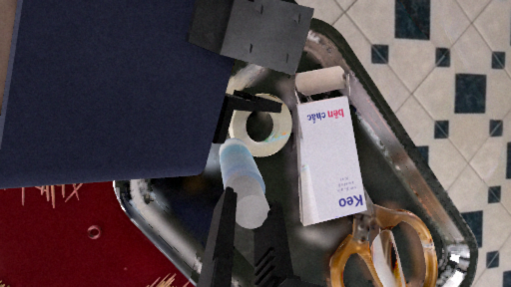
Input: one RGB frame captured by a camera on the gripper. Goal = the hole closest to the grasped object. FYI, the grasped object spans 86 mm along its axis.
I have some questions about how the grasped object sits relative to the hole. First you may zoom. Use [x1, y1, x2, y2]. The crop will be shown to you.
[140, 40, 330, 230]
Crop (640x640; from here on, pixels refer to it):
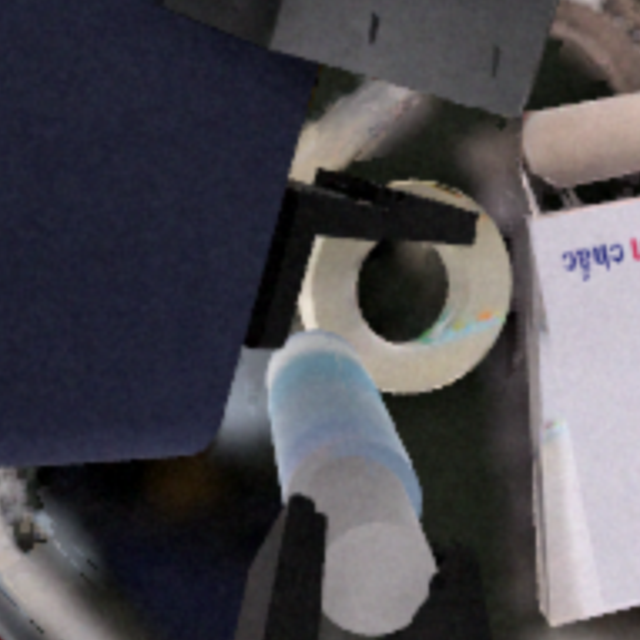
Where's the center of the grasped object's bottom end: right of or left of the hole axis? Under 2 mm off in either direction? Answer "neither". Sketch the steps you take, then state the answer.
Leading end at (315, 377), hole at (413, 287)
Gap along the axis ≈ 9.6 mm
Pushed straight in, it lands at (307, 374)
Its miss has a component of 106.1 px left
Scale that way ≈ 4.34 px/mm
Offset = 106.1 / 4.34 = 24.4 mm
Answer: Left
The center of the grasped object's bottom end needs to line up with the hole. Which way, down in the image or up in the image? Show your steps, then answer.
Leading end at (315, 377), hole at (413, 287)
Gap along the axis ≈ 9.6 mm
Pushed straight in, it lands at (307, 374)
Its miss has a component of 86.0 px down in the image
Scale that way ≈ 4.45 px/mm
Offset = 86.0 / 4.45 = 19.3 mm
Answer: Up
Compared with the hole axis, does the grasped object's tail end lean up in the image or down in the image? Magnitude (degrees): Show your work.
Leading end at (315, 377)
50 mm back along its center line: (343, 471)
If it were straight, that would be at (371, 402)
The difference has a component of 69.9 px down in the image
At about 6.01 px/mm, that's 69.9 / 6.01 = 11.6 mm
Its tail end leans asin(11.6 / 50) = 13° that way, so its leading end points up in the image
Answer: Down, 13°
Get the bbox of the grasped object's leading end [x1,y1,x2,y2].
[266, 329, 363, 424]
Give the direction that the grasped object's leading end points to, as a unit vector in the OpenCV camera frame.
[-0.16, -0.28, 0.94]
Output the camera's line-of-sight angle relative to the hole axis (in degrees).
16°
